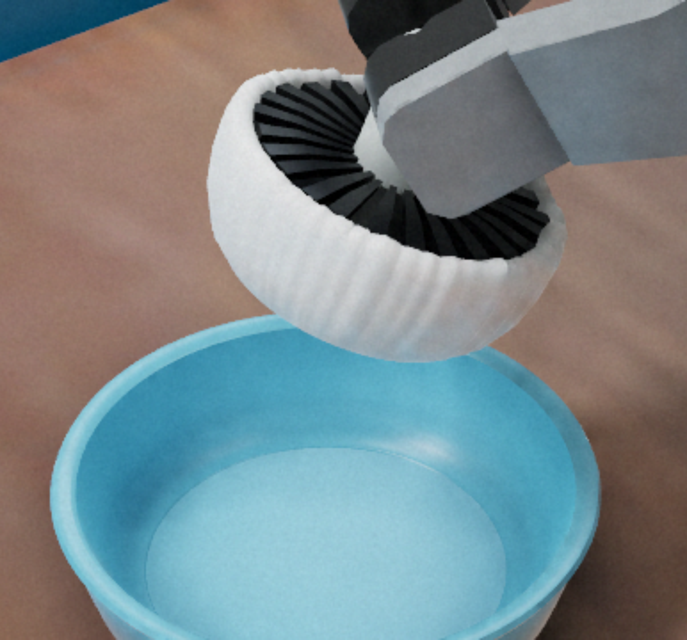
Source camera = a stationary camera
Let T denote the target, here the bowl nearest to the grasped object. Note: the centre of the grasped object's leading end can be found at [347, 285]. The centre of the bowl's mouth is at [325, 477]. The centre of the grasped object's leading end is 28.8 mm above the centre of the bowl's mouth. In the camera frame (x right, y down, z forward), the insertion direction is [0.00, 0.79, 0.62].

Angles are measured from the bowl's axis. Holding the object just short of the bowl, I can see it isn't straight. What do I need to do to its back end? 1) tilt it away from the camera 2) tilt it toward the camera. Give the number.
2
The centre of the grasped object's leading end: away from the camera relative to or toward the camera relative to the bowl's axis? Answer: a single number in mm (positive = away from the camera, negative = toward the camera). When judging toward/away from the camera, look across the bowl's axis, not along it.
4.3
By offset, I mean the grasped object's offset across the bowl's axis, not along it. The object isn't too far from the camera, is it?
Yes, it is.
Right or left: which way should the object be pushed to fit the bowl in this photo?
It should be pushed to the left.
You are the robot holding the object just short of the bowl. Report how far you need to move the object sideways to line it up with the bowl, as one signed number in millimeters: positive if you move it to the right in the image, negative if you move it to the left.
-3.0 mm
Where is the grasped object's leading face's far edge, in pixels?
[341, 215]
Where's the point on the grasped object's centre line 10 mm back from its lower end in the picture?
[376, 221]
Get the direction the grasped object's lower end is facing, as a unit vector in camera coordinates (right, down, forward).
[-0.36, 0.80, 0.48]
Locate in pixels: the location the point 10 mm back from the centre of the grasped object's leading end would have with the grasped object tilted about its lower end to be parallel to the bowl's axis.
[347, 222]
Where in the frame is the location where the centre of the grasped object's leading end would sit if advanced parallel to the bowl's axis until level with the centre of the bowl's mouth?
[347, 456]
